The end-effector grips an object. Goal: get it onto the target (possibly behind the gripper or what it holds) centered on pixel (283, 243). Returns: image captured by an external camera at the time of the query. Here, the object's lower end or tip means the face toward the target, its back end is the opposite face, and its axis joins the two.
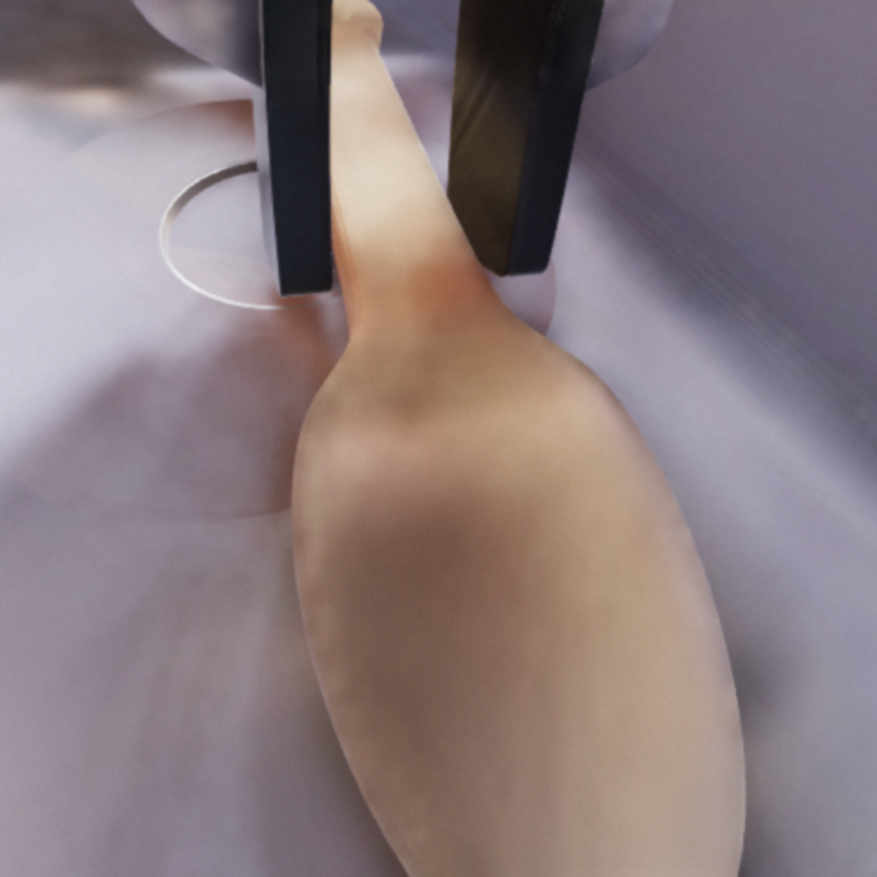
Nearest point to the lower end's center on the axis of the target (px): [283, 232]

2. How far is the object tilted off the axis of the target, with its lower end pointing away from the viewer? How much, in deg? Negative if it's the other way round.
0
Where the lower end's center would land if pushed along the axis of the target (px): [395, 256]
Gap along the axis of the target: 2.3 mm

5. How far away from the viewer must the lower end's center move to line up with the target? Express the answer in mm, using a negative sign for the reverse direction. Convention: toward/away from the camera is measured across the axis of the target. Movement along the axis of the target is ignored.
-0.6
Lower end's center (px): [397, 245]
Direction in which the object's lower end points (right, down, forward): [-0.15, 0.56, 0.81]
